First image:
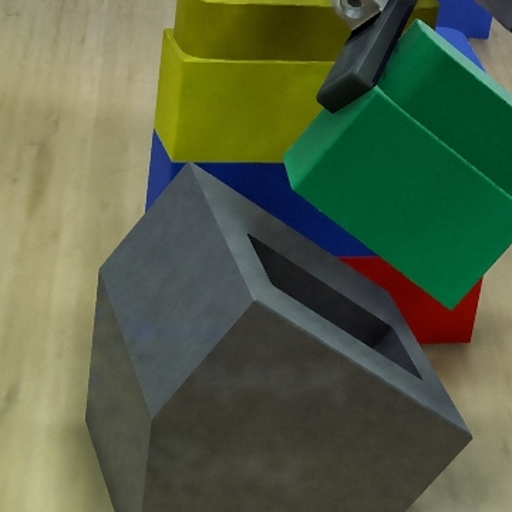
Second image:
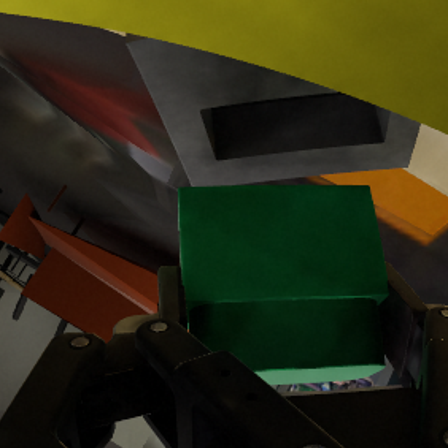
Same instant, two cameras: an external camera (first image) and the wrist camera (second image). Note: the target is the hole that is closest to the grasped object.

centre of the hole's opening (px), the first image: [335, 307]
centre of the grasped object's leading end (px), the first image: [366, 233]
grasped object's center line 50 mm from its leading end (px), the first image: [476, 107]
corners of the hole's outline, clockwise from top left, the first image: [245, 231], [393, 327], [424, 381], [271, 284]
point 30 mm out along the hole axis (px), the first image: [397, 236]
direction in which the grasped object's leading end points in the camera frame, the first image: [-0.64, 0.73, 0.25]
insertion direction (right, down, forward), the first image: [-0.64, 0.73, 0.26]
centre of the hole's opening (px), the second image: [299, 125]
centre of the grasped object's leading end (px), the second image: [270, 207]
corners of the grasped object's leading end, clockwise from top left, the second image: [177, 186], [370, 185], [345, 226], [178, 230]
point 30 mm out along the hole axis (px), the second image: [312, 199]
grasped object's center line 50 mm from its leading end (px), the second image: [286, 351]
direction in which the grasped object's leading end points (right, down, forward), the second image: [-0.03, -0.96, 0.27]
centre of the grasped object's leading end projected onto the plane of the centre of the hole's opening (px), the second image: [261, 142]
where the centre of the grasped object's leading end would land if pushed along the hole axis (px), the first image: [309, 299]
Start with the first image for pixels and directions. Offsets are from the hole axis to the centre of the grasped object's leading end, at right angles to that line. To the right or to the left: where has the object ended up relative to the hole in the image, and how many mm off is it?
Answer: To the left, 8 mm
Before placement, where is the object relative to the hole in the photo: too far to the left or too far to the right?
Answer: It's too far to the left.
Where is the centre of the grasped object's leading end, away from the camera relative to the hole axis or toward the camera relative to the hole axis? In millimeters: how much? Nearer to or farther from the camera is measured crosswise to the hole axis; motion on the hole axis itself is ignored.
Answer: toward, 14 mm
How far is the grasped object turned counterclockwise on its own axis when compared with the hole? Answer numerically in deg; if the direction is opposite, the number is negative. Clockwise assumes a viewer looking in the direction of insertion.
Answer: -12.6
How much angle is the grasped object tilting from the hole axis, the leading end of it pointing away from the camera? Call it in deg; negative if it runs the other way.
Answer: -0.8
